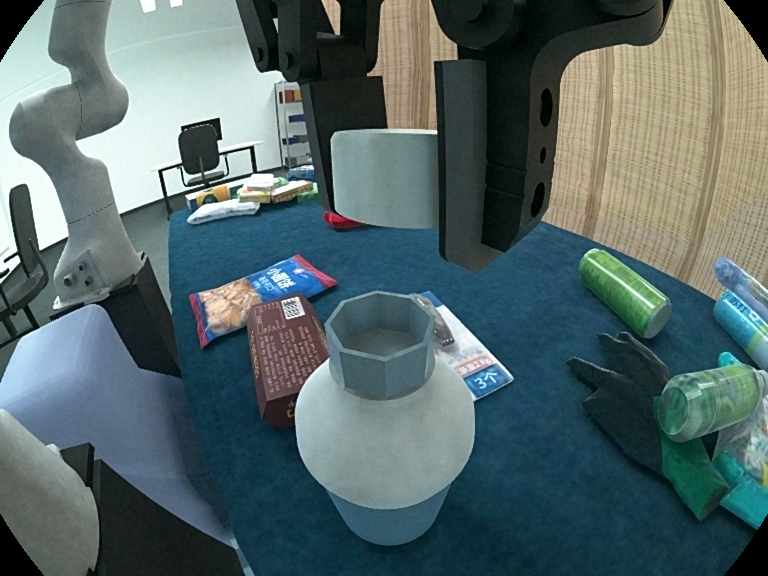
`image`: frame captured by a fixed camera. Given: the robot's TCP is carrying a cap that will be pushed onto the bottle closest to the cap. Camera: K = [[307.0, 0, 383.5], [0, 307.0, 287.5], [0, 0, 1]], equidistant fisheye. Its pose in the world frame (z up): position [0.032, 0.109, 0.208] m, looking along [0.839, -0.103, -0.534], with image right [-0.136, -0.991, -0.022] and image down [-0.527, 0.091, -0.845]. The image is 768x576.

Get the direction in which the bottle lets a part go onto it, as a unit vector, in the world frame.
[0.00, 0.00, -1.00]
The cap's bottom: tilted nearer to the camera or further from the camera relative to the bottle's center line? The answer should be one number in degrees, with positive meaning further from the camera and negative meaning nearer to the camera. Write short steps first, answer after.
If it were straight, the cap would be seen about 74° from end-on
It's seen about 75° from end-on
Its upper end leans 75 - 74 = 1° further from the camera, so its bottom points nearer to the camera
Answer: -1
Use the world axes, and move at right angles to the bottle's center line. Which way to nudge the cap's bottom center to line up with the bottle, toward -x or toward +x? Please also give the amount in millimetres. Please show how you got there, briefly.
Move to the right ≈ -7.7 mm, along [-0.16, -0.99, 0.00]
Move further from the camera ≈ -6.5 mm, along [0.99, -0.16, 0.00]
x: -7.7 × -0.16 + -6.5 × 0.99 = -5.2 mm
Answer: -x, 5.2 mm
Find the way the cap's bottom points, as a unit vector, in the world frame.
[-0.02, 0.02, -1.00]
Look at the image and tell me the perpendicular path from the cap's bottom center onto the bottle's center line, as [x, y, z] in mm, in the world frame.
[-5.1, 8.6, 0.0]
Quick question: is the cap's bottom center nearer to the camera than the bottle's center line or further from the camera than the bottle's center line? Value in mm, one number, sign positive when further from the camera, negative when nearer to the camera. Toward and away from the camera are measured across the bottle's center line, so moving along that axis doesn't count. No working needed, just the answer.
+6.5
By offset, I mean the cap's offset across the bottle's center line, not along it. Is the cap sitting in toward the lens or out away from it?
out
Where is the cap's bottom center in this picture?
(410, 203)
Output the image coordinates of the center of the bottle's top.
(380, 320)
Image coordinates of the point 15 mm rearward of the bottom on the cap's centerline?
(411, 141)
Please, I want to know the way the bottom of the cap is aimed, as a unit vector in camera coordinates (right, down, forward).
[0.00, 0.86, 0.52]
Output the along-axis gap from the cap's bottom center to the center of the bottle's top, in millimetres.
30.4 mm
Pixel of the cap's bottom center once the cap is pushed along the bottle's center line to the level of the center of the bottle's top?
(408, 306)
